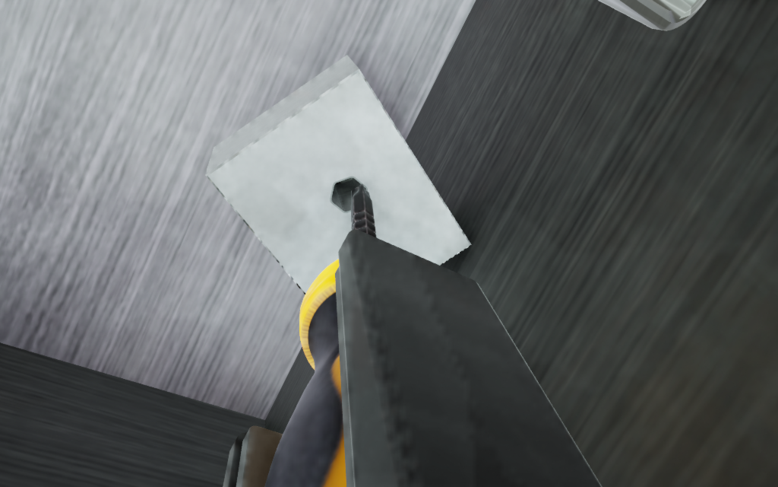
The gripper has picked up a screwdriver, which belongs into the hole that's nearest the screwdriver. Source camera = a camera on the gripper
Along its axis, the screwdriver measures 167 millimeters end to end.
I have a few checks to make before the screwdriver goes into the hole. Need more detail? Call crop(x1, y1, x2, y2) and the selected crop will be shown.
crop(280, 100, 410, 230)
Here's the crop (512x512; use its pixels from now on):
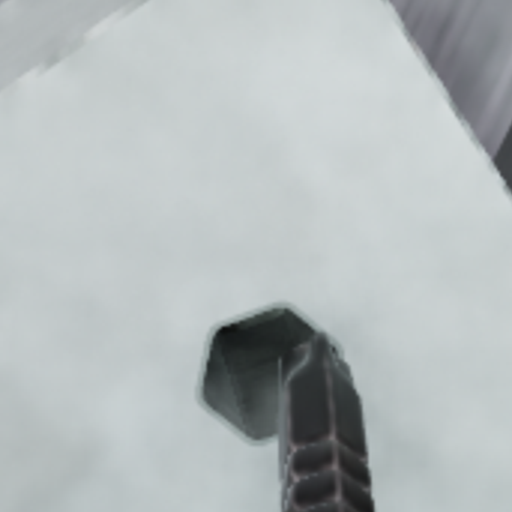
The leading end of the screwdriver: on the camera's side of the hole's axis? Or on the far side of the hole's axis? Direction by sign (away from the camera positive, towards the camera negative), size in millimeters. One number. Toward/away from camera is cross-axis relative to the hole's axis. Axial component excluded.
-6
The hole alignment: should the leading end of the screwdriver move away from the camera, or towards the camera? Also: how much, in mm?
Away, 6 mm
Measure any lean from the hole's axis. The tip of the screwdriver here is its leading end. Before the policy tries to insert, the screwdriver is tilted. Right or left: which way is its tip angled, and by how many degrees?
Right, 6 degrees
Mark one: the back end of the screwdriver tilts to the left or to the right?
left
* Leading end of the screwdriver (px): (313, 345)
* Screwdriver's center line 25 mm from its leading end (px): (324, 471)
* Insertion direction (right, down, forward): [-0.17, -0.40, 0.90]
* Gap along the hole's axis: 14 mm
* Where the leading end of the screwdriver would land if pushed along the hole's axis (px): (291, 289)
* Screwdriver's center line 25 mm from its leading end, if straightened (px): (363, 466)
